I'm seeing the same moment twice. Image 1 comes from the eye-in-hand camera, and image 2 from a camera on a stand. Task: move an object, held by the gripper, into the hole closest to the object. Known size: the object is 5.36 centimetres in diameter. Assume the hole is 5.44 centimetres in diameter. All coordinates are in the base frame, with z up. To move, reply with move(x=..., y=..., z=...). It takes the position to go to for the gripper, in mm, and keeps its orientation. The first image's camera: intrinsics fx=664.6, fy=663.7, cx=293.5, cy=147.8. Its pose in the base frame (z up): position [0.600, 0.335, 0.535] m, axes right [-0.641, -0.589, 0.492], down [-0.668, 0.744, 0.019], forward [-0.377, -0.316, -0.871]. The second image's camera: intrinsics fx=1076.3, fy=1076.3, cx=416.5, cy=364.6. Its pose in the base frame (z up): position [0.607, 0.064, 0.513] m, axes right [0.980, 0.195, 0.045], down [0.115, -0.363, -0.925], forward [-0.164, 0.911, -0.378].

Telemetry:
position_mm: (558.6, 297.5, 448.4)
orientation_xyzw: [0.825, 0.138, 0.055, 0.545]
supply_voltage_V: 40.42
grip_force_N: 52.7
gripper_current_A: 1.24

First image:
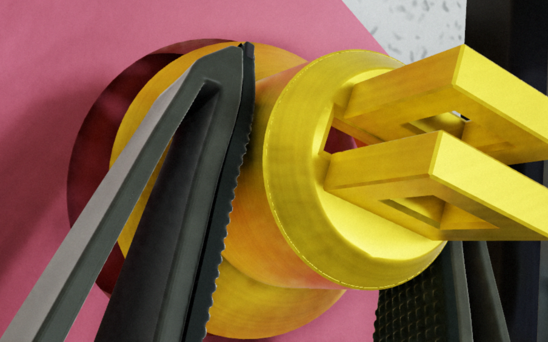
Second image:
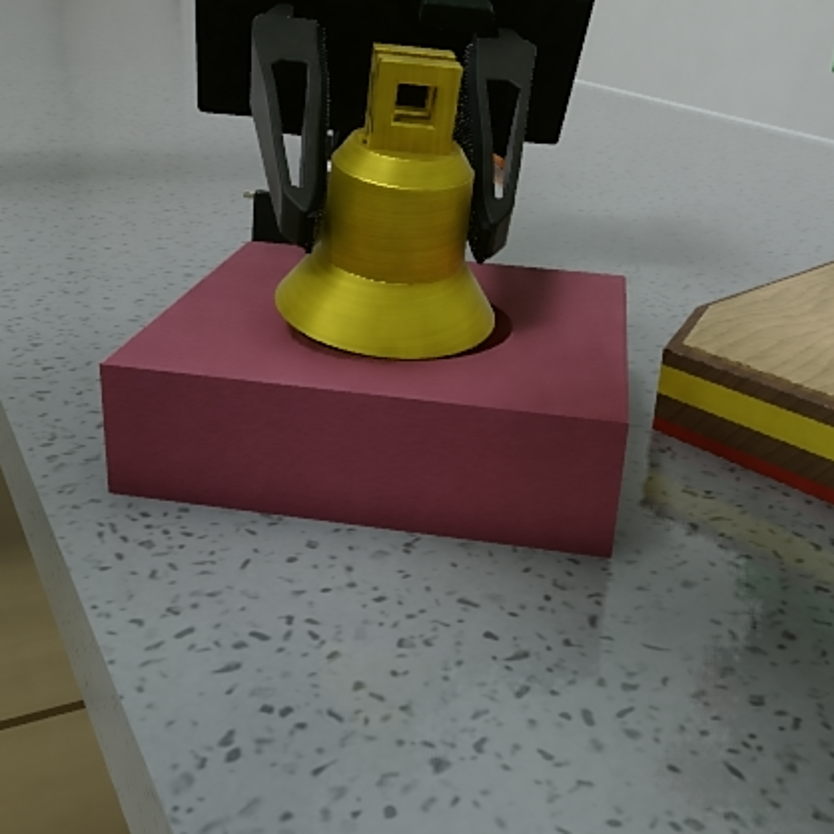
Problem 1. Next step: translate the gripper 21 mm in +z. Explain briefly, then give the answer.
Now at (558.6, 297.5, 448.4)
Move by (0.0, 0.0, 21.0)
x: 558.6 + 0.0 = 558.6
y: 297.5 + 0.0 = 297.5
z: 448.4 + 21.0 = 469.4
Answer: move(x=558.6, y=297.5, z=469.4)
